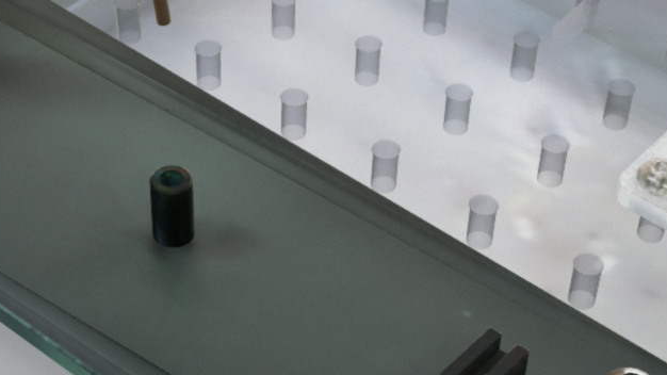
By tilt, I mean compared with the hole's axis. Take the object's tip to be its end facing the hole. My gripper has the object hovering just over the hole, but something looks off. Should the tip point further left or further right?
Further left.
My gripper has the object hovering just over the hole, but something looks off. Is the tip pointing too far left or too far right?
Too far right.
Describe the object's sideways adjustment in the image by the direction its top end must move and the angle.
Right, 7°
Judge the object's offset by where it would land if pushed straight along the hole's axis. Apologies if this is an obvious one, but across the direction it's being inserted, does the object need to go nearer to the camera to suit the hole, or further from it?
nearer
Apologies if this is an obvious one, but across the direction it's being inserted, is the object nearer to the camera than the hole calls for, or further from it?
further
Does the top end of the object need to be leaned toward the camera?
Yes
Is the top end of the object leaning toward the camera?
No
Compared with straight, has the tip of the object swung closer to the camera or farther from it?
closer
